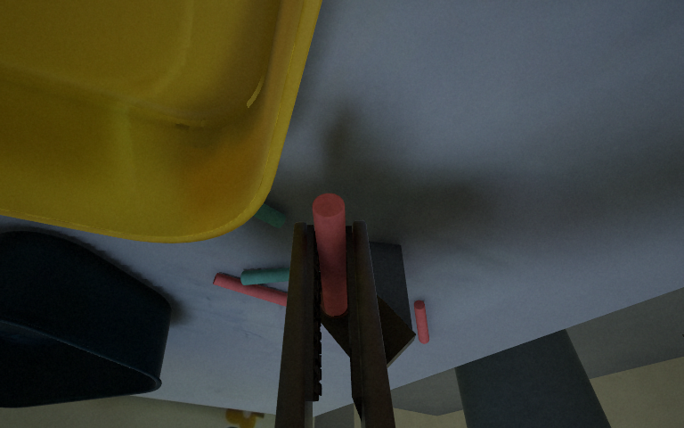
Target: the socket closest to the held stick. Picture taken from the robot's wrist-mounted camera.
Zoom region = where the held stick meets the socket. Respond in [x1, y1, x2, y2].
[290, 260, 390, 360]
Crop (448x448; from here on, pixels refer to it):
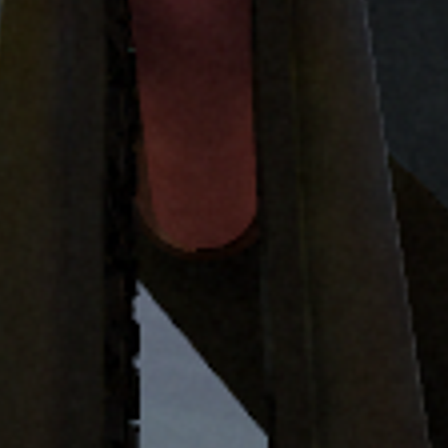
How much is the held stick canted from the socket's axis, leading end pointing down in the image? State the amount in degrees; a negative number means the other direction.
13
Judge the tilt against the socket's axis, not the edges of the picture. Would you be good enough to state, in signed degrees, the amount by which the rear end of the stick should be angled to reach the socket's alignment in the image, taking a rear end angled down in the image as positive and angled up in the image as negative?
+13°
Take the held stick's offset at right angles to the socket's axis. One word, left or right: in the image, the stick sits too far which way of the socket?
right
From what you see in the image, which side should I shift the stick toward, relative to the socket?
The left
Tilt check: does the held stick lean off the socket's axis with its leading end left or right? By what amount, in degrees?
9° left
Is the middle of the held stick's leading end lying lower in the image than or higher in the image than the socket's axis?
Lower
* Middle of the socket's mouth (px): [204, 176]
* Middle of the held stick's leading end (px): [205, 197]
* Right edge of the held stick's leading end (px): [258, 199]
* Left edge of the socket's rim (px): [133, 178]
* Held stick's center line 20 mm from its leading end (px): [198, 114]
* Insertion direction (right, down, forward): [0.18, 0.41, 0.90]
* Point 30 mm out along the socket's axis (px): [137, 116]
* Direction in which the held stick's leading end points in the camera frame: [0.01, 0.60, 0.80]
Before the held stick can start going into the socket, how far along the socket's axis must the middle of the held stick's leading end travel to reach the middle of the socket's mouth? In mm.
Hard to tell when looking along the axis: about 0 to 17 mm. A side view would settle it.
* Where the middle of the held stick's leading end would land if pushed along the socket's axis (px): [210, 202]
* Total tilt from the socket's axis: 16°
